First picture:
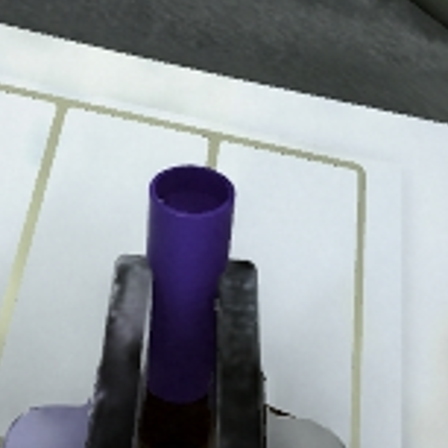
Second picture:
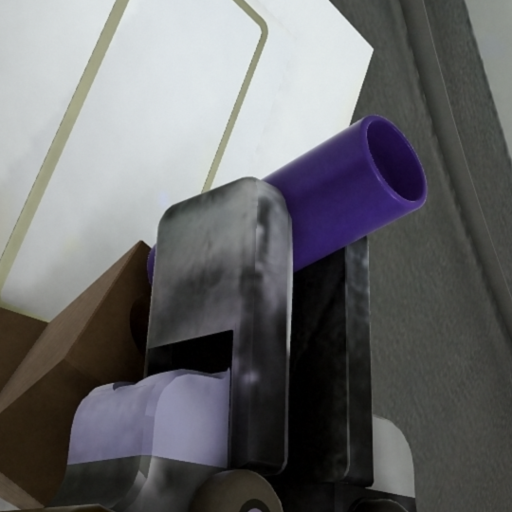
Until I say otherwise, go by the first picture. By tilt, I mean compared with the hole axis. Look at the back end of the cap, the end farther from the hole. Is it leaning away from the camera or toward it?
Toward it
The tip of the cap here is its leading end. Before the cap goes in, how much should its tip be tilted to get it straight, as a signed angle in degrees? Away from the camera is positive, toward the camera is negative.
-7.8°
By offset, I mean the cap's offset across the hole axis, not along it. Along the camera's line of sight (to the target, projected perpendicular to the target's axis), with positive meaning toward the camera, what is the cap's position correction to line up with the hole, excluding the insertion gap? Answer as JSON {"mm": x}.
{"mm": 8}
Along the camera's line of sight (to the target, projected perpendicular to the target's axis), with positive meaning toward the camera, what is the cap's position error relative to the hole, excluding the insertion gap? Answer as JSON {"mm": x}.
{"mm": -8}
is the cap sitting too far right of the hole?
yes
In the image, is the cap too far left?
No
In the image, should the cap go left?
Yes
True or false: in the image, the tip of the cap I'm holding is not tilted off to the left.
False
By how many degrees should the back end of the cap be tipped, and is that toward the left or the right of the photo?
3.2°, toward the left.
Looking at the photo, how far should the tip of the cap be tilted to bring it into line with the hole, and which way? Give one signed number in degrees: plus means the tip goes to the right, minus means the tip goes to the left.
3.2°
